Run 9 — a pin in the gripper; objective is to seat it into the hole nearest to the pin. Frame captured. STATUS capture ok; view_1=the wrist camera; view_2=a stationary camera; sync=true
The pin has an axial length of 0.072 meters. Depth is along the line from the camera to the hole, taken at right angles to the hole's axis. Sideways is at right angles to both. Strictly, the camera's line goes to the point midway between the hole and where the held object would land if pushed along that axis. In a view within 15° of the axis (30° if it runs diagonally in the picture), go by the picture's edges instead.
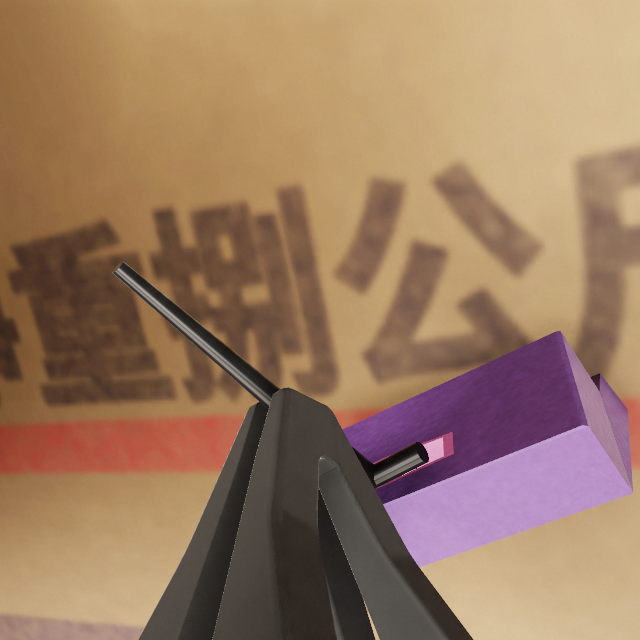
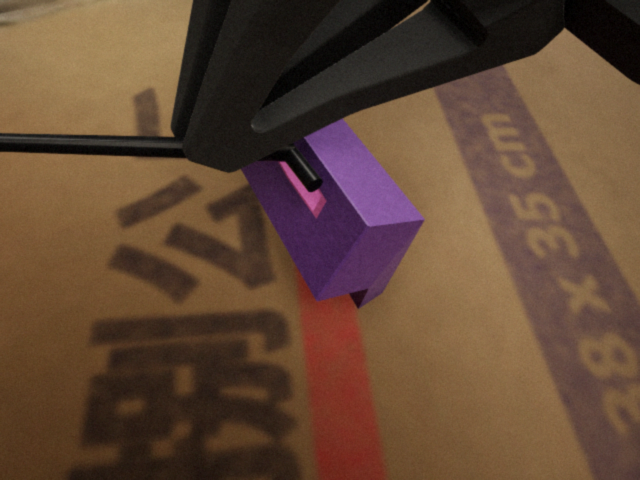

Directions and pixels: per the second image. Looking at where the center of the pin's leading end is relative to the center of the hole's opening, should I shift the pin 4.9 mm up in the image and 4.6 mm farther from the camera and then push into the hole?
Not yet. That move goes the wrong way. Tilt the pin's back end 6.7° farther from the camera, pivoting on its leading end. Move the pin 4.9 mm down in the image and 4.6 mm farther from the camera. Then guide it straight in.
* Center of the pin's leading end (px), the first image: [376, 485]
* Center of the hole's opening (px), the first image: [386, 470]
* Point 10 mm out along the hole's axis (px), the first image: [361, 442]
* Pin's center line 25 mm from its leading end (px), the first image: [299, 420]
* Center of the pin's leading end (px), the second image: [294, 150]
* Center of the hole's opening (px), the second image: [293, 168]
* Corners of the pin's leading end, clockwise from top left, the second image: [272, 113], [325, 179], [317, 191], [266, 125]
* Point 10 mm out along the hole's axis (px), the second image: [264, 168]
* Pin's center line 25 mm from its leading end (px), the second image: [214, 148]
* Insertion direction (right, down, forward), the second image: [0.79, -0.11, 0.61]
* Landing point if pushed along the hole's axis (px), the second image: [302, 150]
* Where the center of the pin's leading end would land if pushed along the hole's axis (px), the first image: [383, 493]
